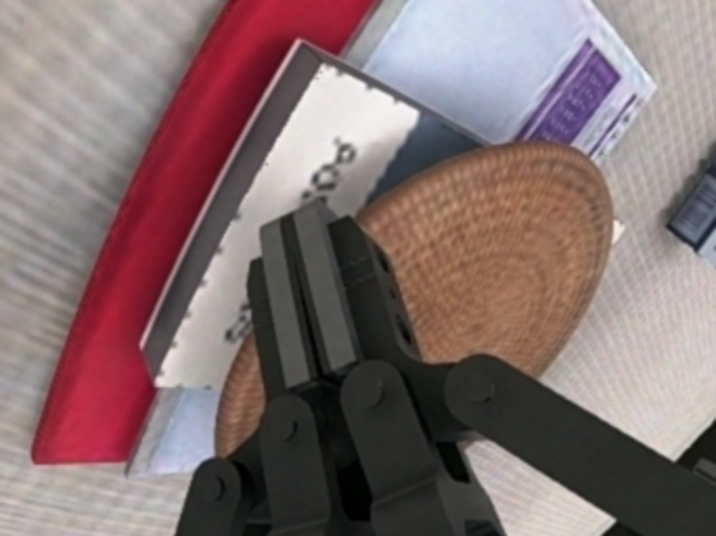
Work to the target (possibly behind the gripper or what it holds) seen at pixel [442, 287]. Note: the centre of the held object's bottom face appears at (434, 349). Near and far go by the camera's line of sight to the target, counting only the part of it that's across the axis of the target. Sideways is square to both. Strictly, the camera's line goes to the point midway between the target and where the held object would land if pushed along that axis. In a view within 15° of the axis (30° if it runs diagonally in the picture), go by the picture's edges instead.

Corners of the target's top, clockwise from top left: (324, 59), (627, 226), (500, 397), (152, 388)
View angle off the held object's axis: 63°
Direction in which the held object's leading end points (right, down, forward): [-0.65, -0.63, 0.42]
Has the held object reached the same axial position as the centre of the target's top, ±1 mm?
No
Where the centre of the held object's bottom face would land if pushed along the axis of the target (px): (417, 330)
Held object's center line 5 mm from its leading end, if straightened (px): (443, 359)
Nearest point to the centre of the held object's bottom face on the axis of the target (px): (460, 305)
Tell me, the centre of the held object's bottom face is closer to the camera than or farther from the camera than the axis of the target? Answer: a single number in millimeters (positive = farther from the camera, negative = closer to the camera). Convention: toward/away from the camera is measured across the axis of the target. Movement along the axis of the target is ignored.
9.1
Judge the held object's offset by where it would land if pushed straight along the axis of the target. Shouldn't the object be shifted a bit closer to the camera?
Yes
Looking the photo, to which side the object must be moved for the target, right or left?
Right
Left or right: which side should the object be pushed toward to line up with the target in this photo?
right
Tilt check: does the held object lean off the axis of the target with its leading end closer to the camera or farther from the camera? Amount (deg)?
Closer, 3°
